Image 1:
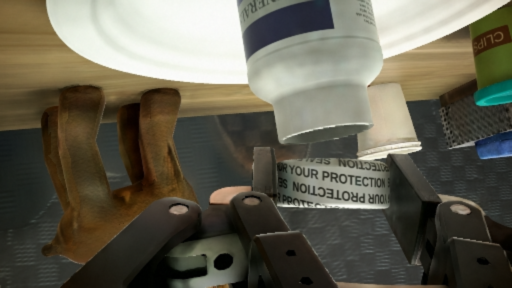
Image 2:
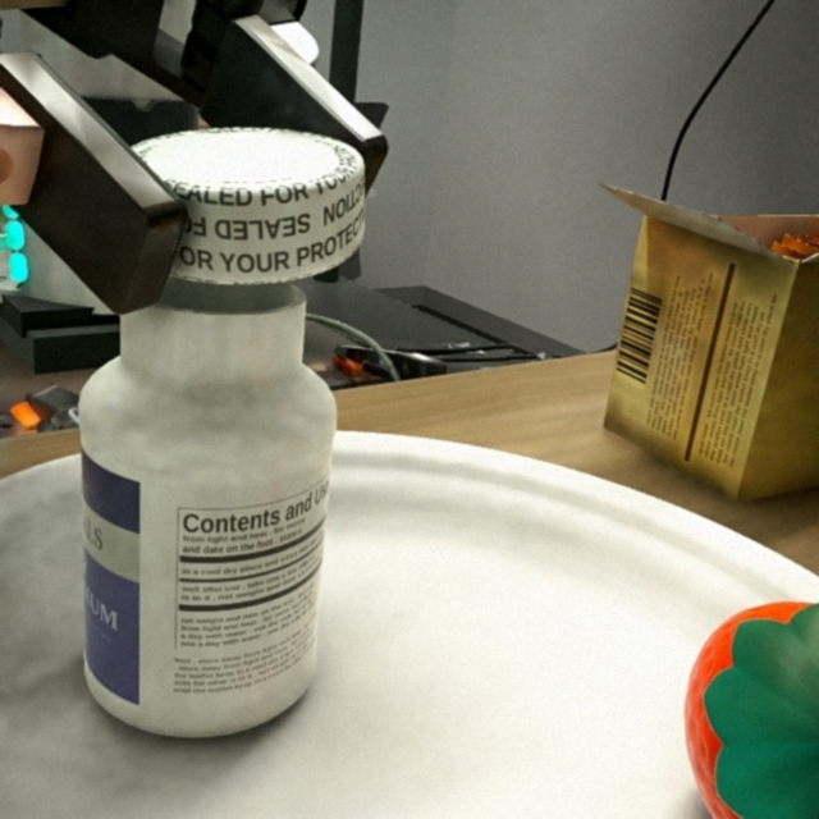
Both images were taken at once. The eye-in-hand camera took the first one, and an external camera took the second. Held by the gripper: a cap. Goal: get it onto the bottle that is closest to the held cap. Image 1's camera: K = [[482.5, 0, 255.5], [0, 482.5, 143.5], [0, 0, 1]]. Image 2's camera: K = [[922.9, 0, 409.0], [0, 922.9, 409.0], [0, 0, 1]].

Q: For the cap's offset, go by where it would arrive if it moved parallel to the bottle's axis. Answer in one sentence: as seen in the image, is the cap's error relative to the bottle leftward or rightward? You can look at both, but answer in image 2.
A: Its error is rightward.

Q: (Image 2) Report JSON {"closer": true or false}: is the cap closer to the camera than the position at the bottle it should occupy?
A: {"closer": true}

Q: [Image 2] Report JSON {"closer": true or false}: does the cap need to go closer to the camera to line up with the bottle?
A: {"closer": false}

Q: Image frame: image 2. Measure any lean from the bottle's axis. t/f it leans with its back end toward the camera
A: true

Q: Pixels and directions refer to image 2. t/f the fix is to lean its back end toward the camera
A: false

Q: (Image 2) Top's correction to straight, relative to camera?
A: 8° away from the camera.

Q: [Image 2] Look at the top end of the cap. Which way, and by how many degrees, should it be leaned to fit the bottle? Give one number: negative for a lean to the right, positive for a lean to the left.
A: -6°
